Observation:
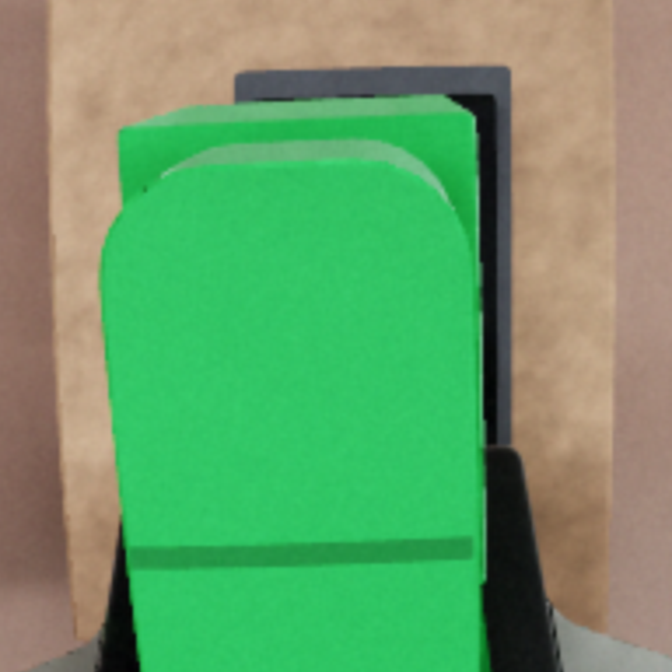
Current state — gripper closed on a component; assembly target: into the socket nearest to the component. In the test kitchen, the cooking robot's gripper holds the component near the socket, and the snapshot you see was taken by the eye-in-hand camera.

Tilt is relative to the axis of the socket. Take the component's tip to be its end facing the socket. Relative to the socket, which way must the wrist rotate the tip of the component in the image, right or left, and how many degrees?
Right, 10 degrees

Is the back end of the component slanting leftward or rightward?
It slants rightward.

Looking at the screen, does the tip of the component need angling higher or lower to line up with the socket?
Lower

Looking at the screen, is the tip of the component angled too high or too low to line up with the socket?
Too high

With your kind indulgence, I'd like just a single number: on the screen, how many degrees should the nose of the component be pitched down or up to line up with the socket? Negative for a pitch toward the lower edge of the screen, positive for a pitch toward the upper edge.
-6°
